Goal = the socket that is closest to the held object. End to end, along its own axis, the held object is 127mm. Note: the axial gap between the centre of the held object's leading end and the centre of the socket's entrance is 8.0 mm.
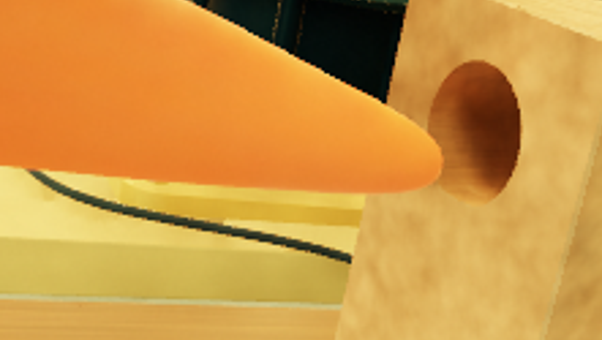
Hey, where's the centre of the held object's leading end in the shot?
[438, 167]

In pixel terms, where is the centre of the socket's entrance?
[471, 133]

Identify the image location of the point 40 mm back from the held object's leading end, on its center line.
[111, 80]

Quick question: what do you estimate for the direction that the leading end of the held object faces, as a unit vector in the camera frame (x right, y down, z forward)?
[0.81, 0.20, 0.55]

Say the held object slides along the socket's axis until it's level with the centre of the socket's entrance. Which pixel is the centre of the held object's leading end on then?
[488, 168]

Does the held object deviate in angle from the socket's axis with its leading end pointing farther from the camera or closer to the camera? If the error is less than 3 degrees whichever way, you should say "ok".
closer

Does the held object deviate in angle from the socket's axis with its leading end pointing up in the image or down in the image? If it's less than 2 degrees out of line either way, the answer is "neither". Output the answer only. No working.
down

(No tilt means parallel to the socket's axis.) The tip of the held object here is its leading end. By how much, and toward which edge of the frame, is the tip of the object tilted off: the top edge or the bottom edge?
12° toward the bottom edge

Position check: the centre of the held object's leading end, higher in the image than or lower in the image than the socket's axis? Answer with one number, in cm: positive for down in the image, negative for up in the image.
0.44

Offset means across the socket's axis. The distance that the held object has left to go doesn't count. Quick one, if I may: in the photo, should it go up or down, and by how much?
Up, 4.4 mm

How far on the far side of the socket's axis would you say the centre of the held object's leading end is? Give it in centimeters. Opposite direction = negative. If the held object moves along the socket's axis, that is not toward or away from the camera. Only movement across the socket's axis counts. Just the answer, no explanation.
-0.34

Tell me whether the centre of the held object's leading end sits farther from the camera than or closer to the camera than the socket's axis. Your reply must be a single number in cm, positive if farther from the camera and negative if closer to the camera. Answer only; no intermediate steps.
-0.34
